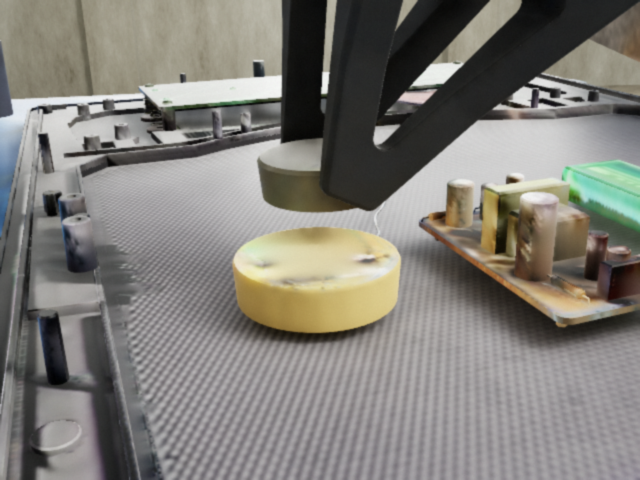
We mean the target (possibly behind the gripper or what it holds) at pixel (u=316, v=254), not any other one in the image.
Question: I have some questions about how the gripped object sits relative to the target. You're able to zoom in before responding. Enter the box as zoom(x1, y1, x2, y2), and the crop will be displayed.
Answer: zoom(150, 110, 420, 380)
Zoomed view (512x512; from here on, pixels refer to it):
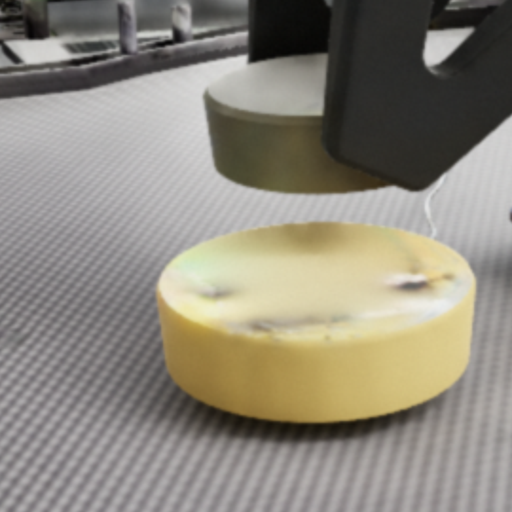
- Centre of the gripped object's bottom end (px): (328, 155)
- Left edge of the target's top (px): (155, 277)
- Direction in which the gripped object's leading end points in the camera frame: [0.04, 0.93, 0.37]
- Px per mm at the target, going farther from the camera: 3.1
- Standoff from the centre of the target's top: 0.0086 m
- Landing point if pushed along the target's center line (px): (330, 216)
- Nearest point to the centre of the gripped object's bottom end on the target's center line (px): (313, 207)
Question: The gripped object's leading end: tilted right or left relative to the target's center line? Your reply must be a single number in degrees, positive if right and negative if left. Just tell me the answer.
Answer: 1.1
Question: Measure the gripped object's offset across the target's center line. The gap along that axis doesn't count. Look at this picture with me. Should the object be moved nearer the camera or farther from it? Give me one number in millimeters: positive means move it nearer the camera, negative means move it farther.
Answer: +20.7 mm
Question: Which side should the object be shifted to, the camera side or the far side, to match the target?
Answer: The camera side, 20.7 mm.
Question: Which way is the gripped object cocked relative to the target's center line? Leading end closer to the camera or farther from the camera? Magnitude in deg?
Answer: Farther, 0.6 degrees
